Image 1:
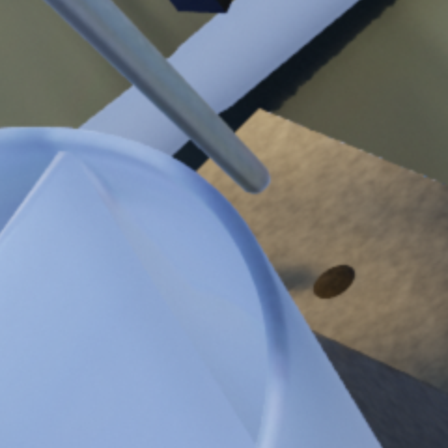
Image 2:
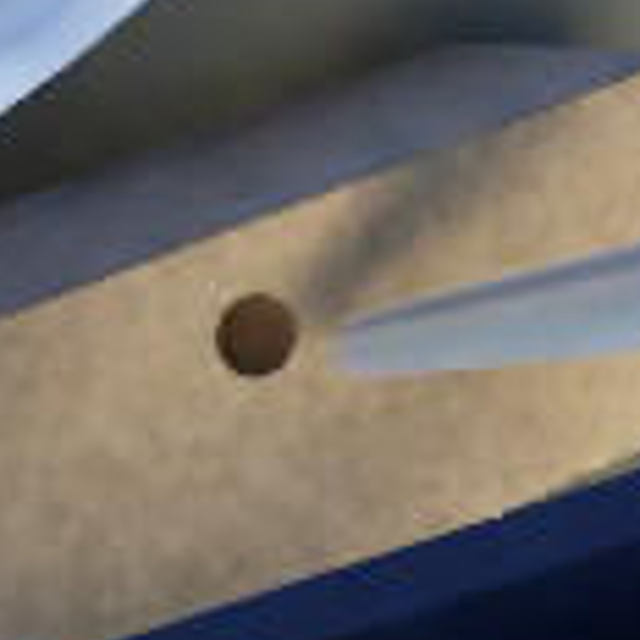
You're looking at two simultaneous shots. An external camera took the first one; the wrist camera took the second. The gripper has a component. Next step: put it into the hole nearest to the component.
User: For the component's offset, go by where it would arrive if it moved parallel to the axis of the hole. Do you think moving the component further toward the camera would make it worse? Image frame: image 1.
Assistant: Yes

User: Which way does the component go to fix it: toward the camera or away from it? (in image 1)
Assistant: Away from the camera, 2.4 mm.

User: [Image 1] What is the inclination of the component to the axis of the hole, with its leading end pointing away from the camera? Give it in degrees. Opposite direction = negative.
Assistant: 2

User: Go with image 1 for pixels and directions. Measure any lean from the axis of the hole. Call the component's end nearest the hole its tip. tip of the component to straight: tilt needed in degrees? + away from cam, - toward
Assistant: -2°

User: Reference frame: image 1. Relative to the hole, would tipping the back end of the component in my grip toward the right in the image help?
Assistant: Yes

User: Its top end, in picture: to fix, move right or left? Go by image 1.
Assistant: right
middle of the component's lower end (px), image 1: (262, 186)
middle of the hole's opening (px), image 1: (334, 281)
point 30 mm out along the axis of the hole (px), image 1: (227, 115)
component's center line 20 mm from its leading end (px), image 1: (168, 91)
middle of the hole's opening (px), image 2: (256, 335)
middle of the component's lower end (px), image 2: (350, 348)
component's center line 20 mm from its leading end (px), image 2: (492, 323)
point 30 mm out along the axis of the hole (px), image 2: (458, 382)
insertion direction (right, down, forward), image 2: [-0.61, -0.03, 0.80]
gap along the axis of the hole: 19.8 mm
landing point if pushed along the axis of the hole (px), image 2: (224, 320)
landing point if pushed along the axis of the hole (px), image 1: (333, 295)

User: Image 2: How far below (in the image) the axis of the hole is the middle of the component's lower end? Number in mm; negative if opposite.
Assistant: -0.5

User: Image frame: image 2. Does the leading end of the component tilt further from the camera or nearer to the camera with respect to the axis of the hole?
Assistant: further

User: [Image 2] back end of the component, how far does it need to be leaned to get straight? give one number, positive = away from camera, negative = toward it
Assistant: +4°
